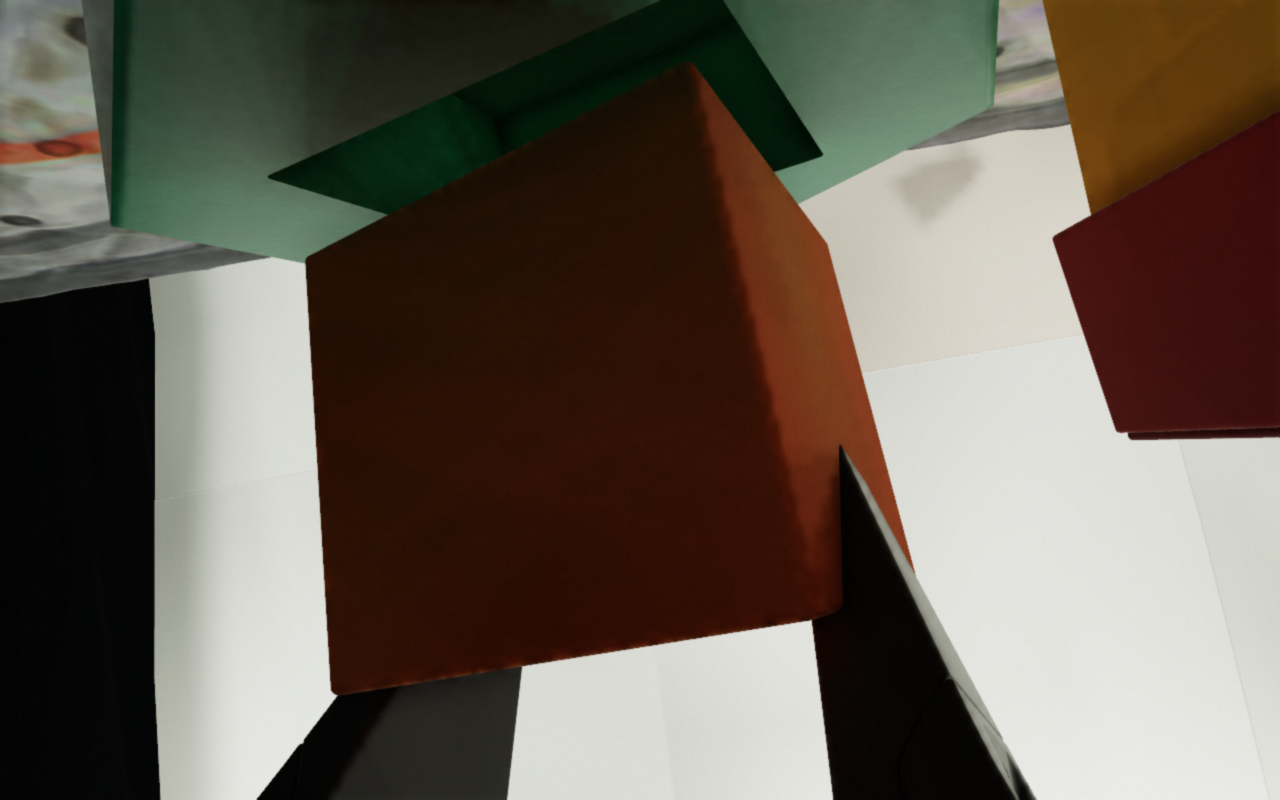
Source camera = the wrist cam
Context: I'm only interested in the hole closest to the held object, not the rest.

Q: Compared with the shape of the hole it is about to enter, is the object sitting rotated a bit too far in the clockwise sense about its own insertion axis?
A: No

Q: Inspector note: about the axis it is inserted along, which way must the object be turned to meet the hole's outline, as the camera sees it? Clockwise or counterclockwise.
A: clockwise

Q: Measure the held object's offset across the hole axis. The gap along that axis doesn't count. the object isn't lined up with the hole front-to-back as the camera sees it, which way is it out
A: back, away from the camera

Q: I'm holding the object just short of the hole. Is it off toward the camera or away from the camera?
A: It's off away from the camera.

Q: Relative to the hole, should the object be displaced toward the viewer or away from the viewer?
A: Toward the viewer

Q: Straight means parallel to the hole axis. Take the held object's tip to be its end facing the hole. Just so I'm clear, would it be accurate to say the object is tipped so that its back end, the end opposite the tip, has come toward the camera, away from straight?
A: Yes

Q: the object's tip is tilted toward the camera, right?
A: no

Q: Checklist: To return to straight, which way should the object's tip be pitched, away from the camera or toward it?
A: The tip should be pitched 11° toward the camera.
